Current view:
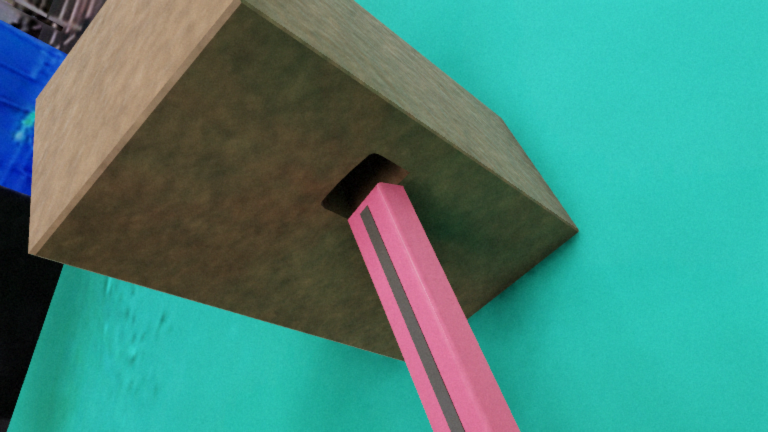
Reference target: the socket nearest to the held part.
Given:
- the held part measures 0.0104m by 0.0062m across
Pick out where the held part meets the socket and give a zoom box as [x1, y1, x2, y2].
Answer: [200, 70, 510, 380]
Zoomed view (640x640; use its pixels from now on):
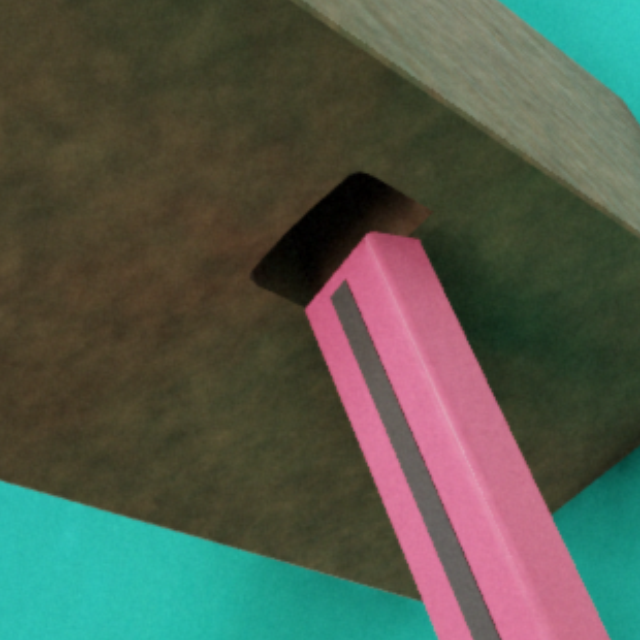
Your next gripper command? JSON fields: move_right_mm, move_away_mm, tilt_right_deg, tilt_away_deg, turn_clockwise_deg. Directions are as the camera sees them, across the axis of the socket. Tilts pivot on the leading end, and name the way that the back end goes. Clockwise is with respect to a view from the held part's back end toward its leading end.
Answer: {"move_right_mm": -0.6, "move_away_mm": -1.6, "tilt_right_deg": 0, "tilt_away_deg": -8, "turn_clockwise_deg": 14}
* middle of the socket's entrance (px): (338, 244)
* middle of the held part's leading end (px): (358, 274)
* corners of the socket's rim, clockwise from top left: (240, 277), (355, 165), (433, 211), (322, 316)
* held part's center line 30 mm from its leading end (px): (494, 582)
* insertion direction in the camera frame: [-0.31, -0.70, 0.64]
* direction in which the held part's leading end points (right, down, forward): [-0.34, -0.77, 0.54]
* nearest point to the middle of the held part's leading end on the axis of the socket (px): (347, 266)
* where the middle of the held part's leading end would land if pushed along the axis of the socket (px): (349, 252)
